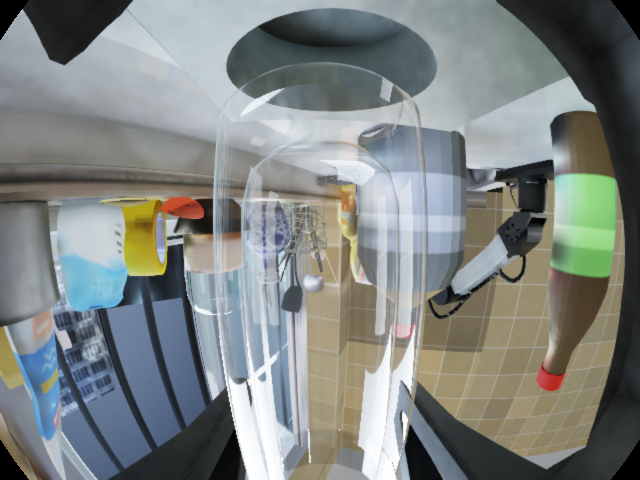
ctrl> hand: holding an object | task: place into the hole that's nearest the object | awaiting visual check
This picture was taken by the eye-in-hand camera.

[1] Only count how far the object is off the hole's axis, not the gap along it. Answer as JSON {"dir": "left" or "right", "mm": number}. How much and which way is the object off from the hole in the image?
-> {"dir": "left", "mm": 3.8}
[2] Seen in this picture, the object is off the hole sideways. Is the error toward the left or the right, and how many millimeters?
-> Toward the left, 3.8 mm
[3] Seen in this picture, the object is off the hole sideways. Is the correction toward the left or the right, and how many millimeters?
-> Toward the right, 3.8 mm
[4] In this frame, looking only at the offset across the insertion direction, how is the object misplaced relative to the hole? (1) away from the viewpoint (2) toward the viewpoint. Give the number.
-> 1
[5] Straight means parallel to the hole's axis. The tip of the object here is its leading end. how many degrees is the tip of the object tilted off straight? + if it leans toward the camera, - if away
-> -6°
